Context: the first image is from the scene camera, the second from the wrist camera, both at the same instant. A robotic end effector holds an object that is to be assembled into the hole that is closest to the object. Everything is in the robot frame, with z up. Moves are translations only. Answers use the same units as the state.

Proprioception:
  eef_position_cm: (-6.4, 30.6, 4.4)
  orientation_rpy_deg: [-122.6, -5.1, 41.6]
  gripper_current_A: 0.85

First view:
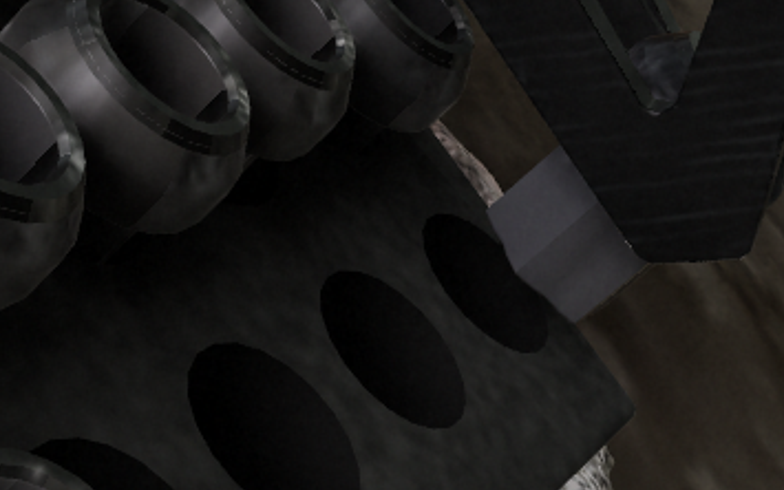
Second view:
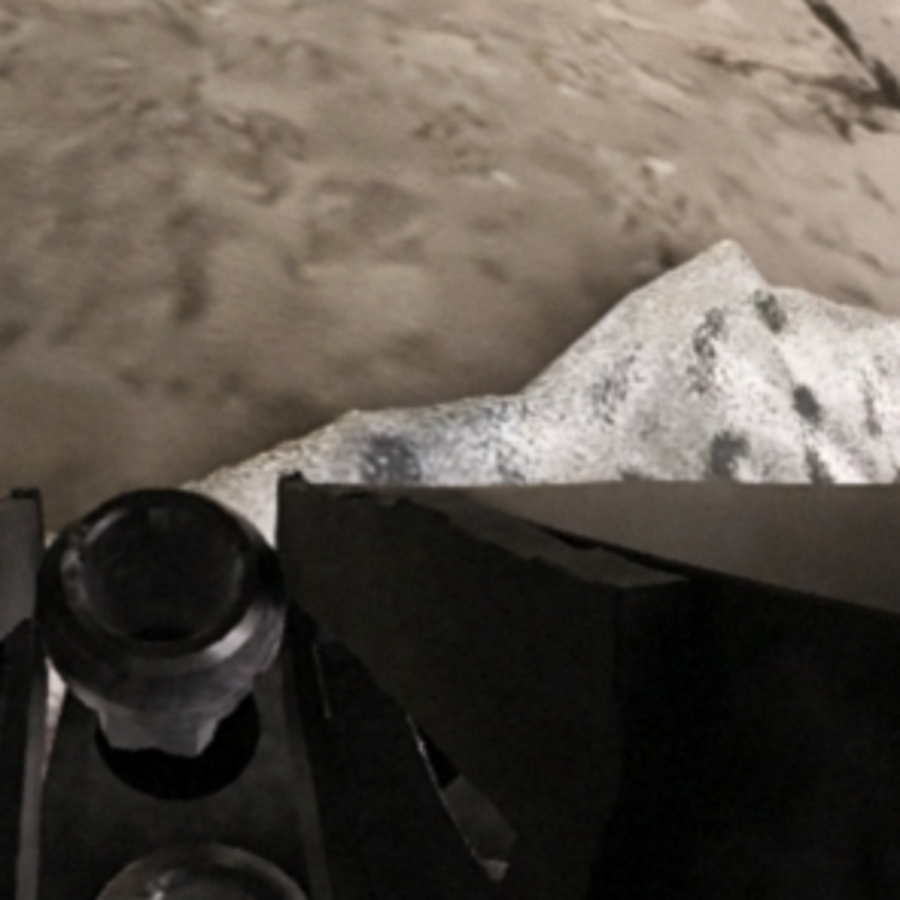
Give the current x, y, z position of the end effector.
(-6.4, 30.6, 4.4)
